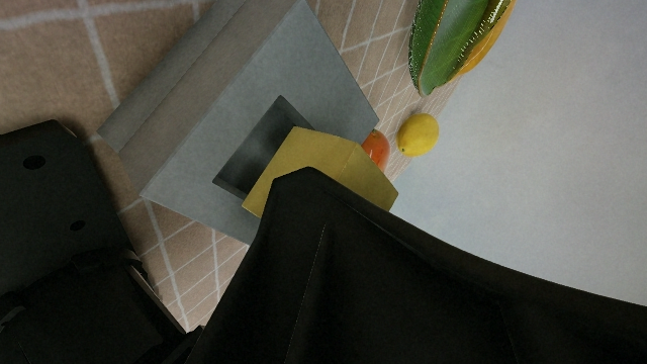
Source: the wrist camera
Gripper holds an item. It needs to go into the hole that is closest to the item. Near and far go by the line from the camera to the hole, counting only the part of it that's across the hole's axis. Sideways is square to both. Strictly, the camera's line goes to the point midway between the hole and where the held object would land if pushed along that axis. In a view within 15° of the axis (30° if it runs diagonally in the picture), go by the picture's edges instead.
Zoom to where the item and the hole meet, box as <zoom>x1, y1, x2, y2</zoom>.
<zoom>140, 40, 410, 310</zoom>
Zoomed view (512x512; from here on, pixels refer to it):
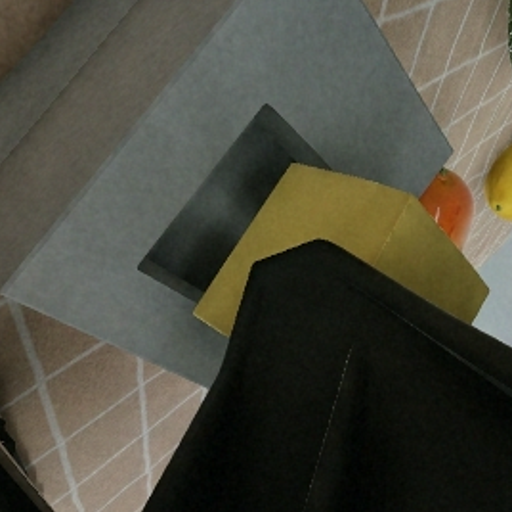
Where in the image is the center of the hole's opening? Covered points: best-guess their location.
(267, 235)
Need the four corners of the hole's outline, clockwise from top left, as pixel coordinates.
(268, 98), (369, 210), (266, 346), (134, 267)
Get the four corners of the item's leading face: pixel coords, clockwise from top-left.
(291, 157), (376, 246), (298, 376), (189, 312)
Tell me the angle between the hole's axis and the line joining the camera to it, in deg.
39°
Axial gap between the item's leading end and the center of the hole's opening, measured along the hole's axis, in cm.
0.52 cm
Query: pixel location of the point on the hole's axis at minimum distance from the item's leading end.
(281, 244)
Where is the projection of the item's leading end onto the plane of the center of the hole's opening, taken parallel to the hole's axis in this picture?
(281, 265)
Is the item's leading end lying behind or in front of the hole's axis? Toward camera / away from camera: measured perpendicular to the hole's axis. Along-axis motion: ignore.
behind
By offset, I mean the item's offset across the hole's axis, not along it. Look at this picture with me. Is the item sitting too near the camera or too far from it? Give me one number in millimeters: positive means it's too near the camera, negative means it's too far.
-8.0 mm
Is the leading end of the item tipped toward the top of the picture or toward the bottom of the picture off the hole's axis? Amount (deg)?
down, 8°
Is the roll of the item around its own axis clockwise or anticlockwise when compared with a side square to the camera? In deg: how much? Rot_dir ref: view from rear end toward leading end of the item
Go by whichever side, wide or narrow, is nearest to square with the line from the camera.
clockwise, 11°
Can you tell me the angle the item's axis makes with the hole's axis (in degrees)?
8°
